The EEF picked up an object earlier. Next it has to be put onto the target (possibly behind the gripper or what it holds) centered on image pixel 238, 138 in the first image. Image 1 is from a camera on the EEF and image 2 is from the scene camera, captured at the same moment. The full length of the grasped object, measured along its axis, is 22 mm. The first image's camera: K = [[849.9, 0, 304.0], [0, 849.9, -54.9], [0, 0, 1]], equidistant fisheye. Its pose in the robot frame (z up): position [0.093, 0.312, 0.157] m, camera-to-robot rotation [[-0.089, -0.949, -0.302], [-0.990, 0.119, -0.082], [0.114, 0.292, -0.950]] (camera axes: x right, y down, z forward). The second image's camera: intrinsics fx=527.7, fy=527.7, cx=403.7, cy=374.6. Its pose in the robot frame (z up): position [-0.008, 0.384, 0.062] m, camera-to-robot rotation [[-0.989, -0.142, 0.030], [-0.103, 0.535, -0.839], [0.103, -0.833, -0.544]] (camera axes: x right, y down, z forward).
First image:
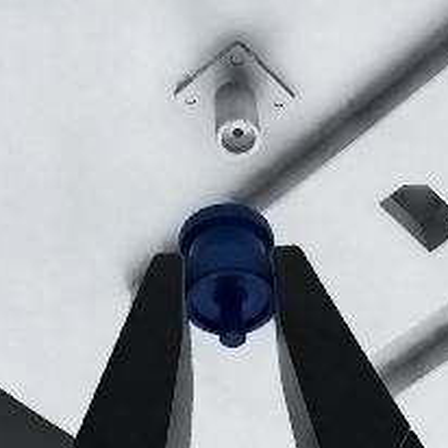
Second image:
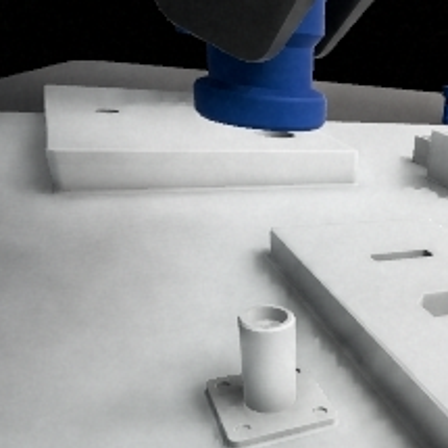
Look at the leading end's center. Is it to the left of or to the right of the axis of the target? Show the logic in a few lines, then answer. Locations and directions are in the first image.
Leading end at [226, 239], target at [238, 138]
Gap along the axis ≈ 27.5 mm
Pushed straight on, it lands at [221, 148]
Its miss has a component of 17.9 px left
Scale that way ≈ 5.55 px/mm
Offset = 17.9 / 5.55 = 3.2 mm
Answer: Left

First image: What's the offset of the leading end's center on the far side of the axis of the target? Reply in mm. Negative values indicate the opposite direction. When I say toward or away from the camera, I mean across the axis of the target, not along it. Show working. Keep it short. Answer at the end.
The first image: leading end at [226, 239], target at [238, 138]
The second image: leading end at [262, 119], target at [266, 316]
Let g be the gap along the axis, d the offset away from the first image's camera, and s the offset to the right in the first image
s ≈ -3.2 mm
In the first image it looks 15.3 mm out along the axis: 0.5 g + 0.87 d + 0.02 s = 15.3
In the second image it looks 22.7 mm out along the axis: 0.89 g - 0.18 d + 0.42 s = 22.7
Solving: g = 27.4 mm, d = 1.9 mm
Answer: +1.9

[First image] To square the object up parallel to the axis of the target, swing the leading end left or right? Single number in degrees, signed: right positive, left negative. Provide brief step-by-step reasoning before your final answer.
Leading end at [226, 239]
20 mm back along its center line: [232, 329]
If it were straight, that would be at [231, 326]
The difference has a component of 0.3 px right
At about 7.53 px/mm, that's 0.3 / 7.53 = 0.0 mm
Its rear end leans asin(0.0 / 20) = 0° that way
Answer: 0
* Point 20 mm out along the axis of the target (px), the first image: [244, 200]
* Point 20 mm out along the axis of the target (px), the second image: [260, 177]
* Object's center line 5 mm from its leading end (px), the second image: [261, 69]
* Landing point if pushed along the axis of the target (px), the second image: [270, 327]

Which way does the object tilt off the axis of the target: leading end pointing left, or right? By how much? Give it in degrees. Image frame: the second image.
Left, 1°

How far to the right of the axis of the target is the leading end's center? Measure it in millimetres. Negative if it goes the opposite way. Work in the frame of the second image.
+0.5
